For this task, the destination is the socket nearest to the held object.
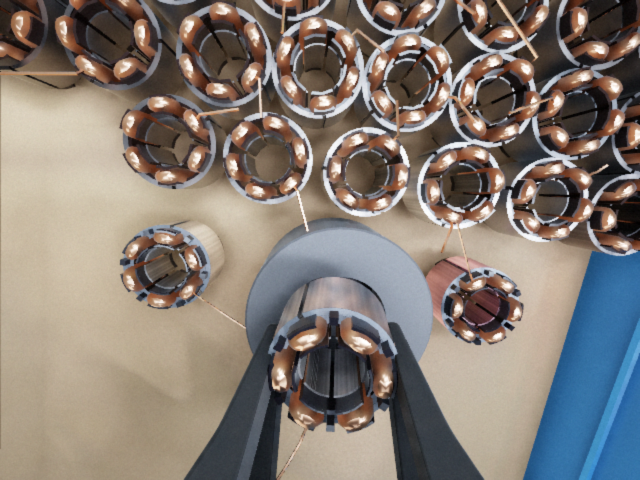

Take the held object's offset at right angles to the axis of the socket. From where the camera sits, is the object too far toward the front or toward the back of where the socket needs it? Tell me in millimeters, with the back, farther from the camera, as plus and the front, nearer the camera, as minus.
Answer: -7.2 mm

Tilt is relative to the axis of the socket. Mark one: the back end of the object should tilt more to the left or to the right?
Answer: right

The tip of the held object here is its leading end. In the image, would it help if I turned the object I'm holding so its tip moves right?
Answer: No

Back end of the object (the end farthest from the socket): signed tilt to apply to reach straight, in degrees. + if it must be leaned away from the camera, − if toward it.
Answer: -2.6°

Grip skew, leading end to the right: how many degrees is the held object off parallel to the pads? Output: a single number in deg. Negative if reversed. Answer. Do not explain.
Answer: +0.5

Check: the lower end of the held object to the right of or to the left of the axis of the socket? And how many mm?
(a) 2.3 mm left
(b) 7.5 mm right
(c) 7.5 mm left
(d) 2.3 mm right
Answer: a
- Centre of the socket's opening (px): (340,321)
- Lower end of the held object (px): (333,319)
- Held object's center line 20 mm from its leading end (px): (332,351)
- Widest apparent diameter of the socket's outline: 92 px
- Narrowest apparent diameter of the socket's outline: 86 px
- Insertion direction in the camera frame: [-0.04, -0.17, 0.98]
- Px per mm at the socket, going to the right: 2.4
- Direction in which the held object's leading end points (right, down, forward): [0.06, -0.24, 0.97]
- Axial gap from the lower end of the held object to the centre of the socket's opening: 12.1 mm
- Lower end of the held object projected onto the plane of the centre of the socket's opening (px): (331,307)
